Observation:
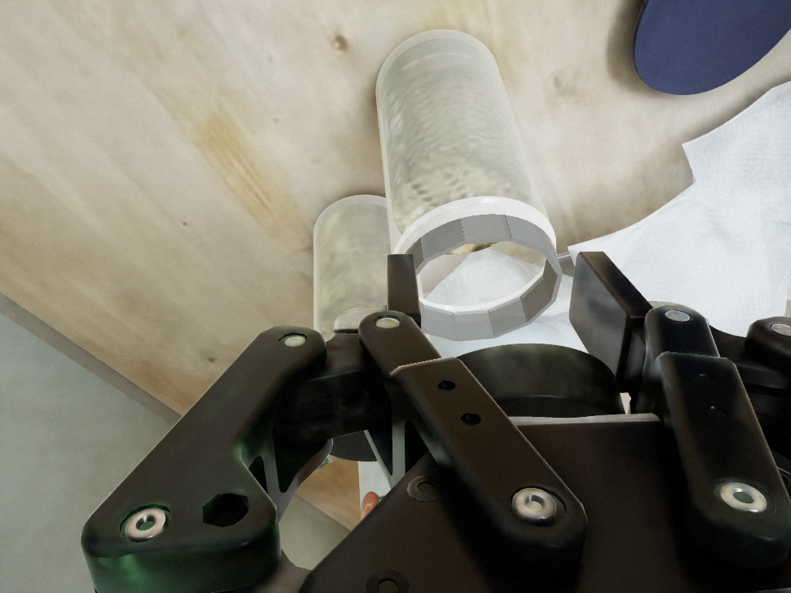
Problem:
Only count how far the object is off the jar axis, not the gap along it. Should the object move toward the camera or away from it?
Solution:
toward
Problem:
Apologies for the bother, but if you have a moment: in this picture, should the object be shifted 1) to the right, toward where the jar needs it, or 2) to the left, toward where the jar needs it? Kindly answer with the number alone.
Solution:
2
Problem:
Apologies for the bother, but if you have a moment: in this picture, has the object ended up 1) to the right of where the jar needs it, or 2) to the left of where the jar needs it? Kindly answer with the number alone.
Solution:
1
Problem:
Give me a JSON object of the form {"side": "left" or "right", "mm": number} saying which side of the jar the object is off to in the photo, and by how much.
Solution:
{"side": "right", "mm": 0.8}
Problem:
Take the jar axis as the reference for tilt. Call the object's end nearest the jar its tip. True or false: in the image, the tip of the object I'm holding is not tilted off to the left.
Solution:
True
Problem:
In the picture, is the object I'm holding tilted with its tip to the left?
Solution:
No
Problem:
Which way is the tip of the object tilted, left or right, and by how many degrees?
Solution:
Right, 4 degrees
